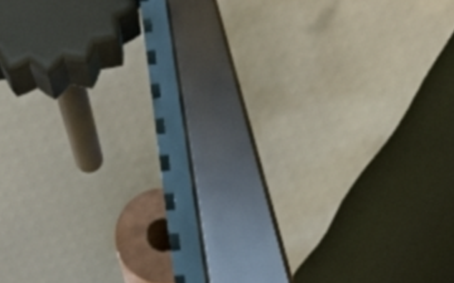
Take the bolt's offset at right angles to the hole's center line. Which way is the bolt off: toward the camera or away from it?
Away from the camera, 6 mm.

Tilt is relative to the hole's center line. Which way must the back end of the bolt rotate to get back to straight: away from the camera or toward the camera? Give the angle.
Away from the camera, 3°

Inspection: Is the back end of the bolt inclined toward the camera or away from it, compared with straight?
The back end is inclined 3° toward the camera.

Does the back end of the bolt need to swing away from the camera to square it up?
Yes

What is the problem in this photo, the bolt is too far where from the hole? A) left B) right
A

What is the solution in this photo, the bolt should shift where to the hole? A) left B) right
B

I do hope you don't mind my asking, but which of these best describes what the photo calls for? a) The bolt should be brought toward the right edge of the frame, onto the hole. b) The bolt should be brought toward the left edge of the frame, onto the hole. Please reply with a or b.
a
